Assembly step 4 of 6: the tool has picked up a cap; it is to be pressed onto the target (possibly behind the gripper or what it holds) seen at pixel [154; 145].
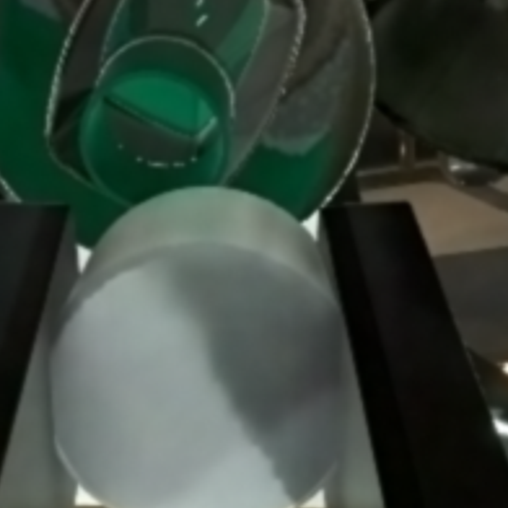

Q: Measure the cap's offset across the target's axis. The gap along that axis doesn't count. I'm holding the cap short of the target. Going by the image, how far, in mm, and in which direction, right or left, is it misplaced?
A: 8.5 mm, right

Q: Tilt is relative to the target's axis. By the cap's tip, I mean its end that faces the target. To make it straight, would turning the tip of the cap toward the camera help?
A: Yes

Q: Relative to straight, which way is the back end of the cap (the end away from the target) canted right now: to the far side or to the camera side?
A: Camera side

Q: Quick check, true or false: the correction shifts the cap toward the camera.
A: False
